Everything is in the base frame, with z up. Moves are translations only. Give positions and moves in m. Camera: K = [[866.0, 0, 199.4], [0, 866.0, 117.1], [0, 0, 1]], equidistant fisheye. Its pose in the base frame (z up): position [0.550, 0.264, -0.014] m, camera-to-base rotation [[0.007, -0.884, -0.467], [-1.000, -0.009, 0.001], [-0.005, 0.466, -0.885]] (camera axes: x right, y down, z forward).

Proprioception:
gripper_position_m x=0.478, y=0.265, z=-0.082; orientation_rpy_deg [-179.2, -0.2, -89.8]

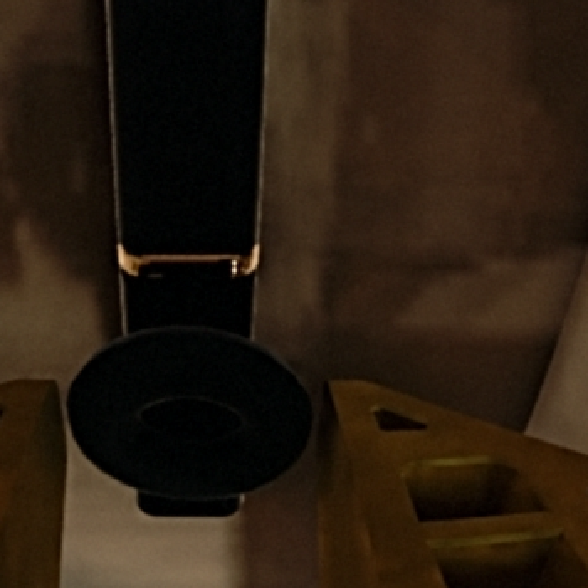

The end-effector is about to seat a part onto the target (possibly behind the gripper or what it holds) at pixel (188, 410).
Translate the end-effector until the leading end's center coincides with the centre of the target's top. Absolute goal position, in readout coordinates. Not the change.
x=0.471, y=0.265, z=-0.086
